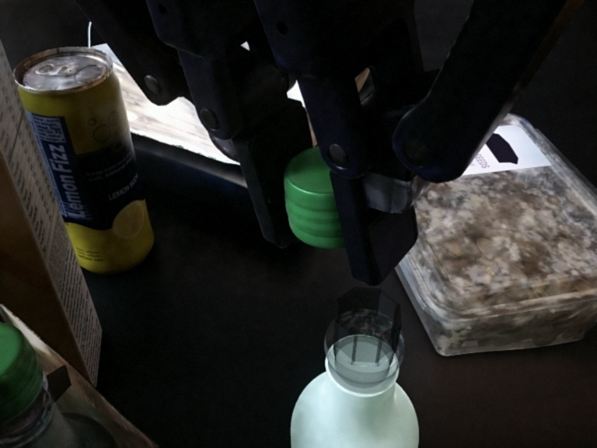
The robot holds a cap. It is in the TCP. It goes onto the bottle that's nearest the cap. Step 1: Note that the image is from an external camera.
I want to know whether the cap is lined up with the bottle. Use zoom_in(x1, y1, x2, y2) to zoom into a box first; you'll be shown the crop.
zoom_in(210, 130, 470, 390)
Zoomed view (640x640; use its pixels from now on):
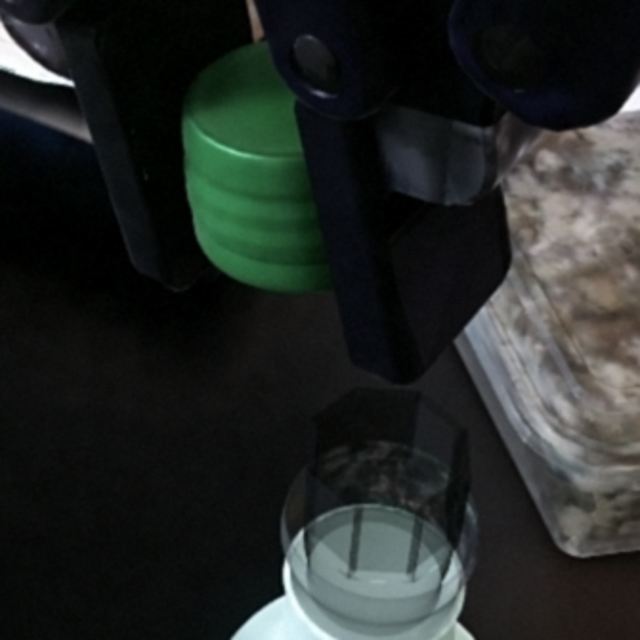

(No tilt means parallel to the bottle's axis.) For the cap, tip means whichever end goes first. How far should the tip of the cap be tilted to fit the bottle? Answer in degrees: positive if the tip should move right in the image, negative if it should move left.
-6°

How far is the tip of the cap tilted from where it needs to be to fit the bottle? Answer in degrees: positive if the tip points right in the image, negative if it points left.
+6°

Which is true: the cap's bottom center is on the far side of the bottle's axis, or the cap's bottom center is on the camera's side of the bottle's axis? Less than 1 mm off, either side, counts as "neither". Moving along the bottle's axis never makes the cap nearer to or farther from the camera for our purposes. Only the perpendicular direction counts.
Far side

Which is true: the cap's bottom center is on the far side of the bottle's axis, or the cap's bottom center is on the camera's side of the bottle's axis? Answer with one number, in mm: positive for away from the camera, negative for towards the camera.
+4.4

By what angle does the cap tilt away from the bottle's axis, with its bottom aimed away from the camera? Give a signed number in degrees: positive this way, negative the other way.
-4

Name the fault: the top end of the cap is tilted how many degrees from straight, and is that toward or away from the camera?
4 degrees away from the camera
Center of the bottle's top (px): (388, 448)
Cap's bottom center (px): (308, 224)
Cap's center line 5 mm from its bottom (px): (305, 188)
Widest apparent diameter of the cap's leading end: 228 px
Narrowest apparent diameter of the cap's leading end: 139 px
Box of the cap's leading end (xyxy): [196, 159, 423, 299]
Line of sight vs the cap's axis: 53°
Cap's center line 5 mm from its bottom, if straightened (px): (310, 190)
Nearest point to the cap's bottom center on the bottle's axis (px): (410, 260)
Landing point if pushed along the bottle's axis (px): (299, 412)
